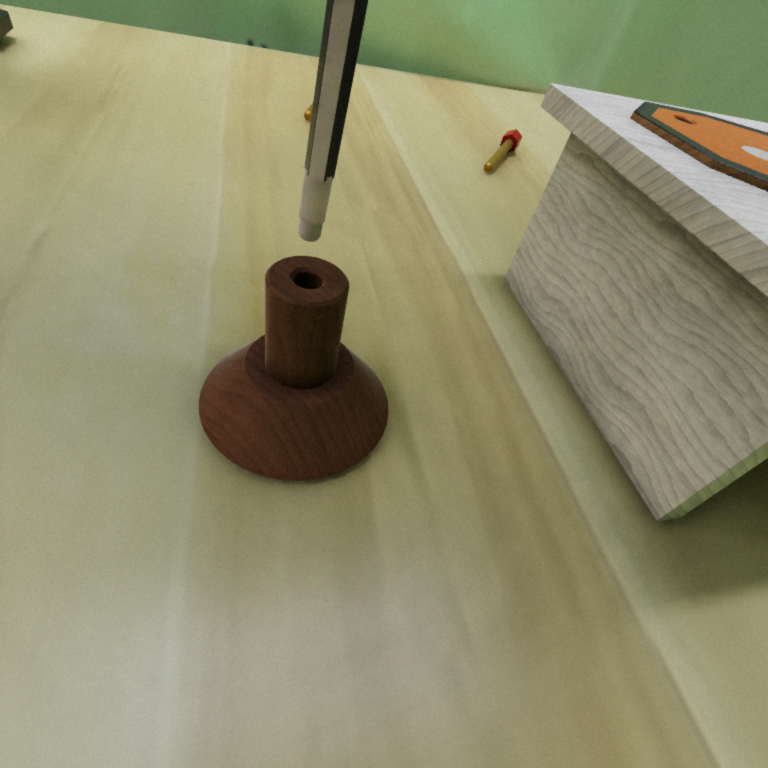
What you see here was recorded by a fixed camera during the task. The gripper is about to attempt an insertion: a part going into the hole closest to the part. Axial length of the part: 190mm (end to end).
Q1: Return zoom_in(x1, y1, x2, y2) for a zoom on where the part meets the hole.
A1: zoom_in(200, 130, 390, 320)
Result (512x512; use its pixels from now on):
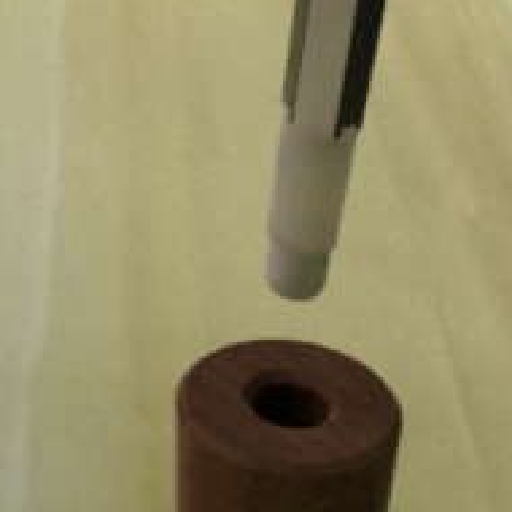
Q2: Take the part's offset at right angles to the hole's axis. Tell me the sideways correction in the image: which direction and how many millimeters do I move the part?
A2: Right, 0.8 mm
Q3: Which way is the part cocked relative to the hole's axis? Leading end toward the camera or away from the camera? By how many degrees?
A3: Away, 7°
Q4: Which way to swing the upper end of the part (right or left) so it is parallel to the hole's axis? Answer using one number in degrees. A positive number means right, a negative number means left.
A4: -4
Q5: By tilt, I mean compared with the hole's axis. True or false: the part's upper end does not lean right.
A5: false
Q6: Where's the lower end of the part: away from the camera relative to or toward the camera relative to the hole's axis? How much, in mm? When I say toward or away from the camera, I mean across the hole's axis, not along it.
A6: Away, 2.7 mm
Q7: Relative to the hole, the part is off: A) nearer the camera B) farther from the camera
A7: B
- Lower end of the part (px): [293, 285]
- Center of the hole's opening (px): [291, 398]
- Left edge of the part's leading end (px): [262, 279]
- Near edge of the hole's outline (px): [289, 424]
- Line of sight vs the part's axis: 53°
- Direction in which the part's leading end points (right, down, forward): [-0.26, 0.57, 0.78]
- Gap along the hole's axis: 12.7 mm
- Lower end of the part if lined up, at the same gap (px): [300, 299]
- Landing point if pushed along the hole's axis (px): [285, 383]
